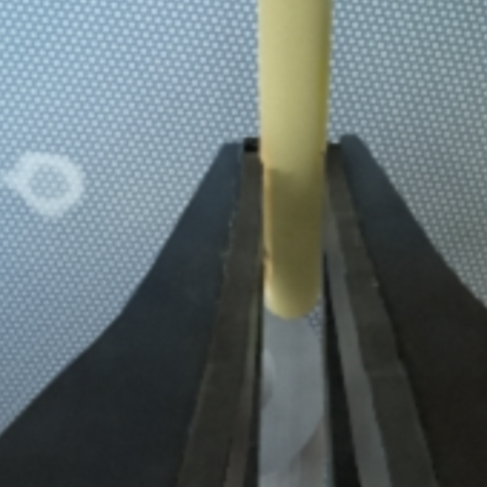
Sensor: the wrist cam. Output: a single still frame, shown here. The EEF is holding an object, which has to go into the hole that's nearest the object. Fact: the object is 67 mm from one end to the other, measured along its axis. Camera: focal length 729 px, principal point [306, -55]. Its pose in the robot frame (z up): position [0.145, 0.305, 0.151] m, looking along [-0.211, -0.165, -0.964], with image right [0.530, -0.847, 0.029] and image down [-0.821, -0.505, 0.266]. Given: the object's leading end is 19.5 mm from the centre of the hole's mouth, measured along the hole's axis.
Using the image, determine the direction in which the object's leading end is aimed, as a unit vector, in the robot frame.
[-0.83, -0.51, -0.23]
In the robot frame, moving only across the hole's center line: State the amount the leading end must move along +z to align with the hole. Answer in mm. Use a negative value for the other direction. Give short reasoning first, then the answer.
Move right ≈ -8.4 mm, along [0.53, -0.85, -0.04]
Move farther from the camera ≈ 1.2 mm, along [0.18, 0.16, -0.97]
z: -8.4 × -0.04 + 1.2 × -0.97 = -0.8 mm
Final answer: -0.8
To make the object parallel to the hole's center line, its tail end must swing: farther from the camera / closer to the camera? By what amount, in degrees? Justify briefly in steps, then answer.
If it were straight, the object would be seen about 35° from end-on
It's seen about 35° from end-on
Its tail end leans 35 - 35 = 0°
Final answer: 0 degrees
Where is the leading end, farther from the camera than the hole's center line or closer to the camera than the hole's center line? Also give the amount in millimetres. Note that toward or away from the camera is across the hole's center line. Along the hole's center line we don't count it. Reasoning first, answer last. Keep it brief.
Leading end at [291, 301], hole at [234, 377]
Gap along the axis ≈ 19.5 mm
Pushed straight in, it lands at [289, 382]
Its miss has a component of 8.1 px closer to the camera
Scale that way ≈ 6.59 px/mm
Offset = 8.1 / 6.59 = 1.2 mm
Final answer: Closer, 1.2 mm
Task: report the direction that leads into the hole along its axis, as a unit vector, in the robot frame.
[-0.83, -0.50, -0.24]
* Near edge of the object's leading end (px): [292, 326]
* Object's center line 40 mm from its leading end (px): [294, 74]
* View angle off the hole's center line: 30 degrees
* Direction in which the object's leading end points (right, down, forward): [-0.02, 0.88, 0.48]
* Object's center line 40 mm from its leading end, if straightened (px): [295, 77]
